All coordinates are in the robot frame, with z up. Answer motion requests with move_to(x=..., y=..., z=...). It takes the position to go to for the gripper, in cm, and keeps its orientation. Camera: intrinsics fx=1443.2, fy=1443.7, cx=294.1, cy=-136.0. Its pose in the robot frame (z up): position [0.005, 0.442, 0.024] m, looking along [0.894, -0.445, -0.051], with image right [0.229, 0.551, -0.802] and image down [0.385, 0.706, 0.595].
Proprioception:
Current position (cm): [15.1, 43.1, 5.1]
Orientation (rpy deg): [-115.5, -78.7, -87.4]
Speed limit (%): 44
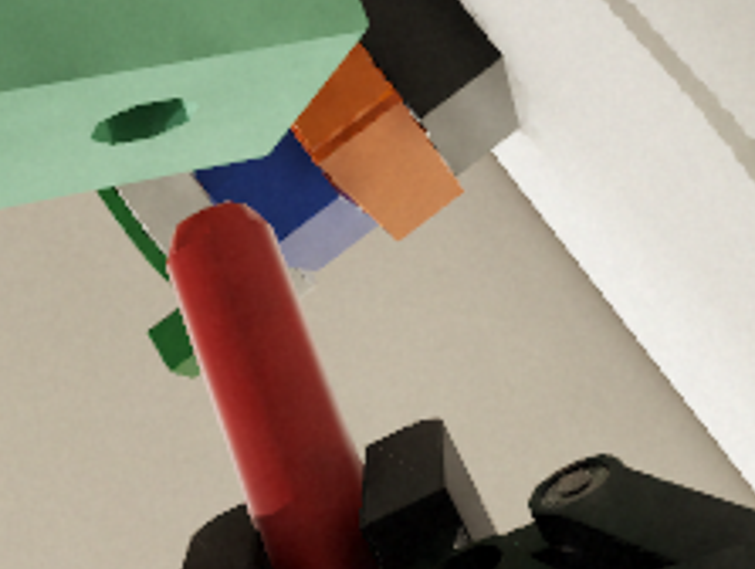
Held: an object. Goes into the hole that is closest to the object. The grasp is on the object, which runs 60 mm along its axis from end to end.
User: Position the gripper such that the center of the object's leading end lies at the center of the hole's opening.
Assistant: move_to(x=15.3, y=41.8, z=5.1)
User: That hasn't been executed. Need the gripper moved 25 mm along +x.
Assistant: move_to(x=17.6, y=43.1, z=5.1)
